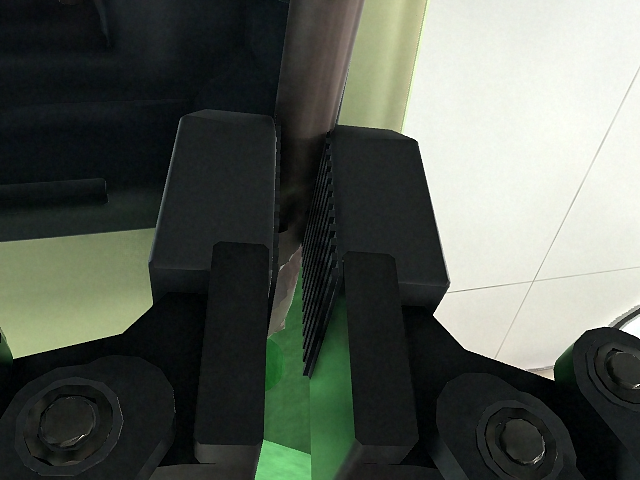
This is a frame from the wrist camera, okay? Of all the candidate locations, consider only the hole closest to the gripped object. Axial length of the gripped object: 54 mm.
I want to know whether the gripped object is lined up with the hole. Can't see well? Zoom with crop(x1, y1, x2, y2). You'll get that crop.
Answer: crop(50, 120, 370, 440)
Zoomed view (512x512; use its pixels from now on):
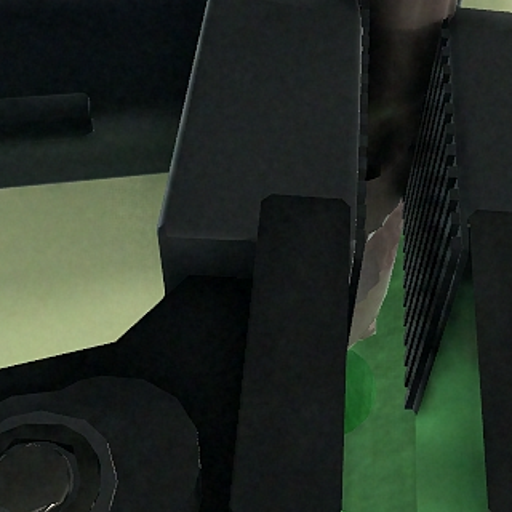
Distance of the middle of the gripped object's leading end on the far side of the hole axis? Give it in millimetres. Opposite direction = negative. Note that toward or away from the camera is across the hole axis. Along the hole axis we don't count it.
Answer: 1.7
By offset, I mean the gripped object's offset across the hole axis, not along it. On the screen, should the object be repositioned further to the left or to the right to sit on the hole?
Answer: It should be repositioned further to the left.
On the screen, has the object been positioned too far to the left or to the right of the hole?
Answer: It has been positioned too far to the right.
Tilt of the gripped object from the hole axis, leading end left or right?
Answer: left
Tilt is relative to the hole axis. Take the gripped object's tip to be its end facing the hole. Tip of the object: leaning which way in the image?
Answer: Left
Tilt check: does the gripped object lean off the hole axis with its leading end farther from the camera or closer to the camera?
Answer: farther
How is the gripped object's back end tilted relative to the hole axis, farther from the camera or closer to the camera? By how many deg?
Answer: closer, 5.2°
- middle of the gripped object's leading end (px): (342, 339)
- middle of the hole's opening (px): (317, 389)
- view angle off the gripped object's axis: 30.8°
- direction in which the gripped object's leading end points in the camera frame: [-0.17, 0.63, 0.76]
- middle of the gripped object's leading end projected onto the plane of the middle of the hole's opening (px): (340, 374)
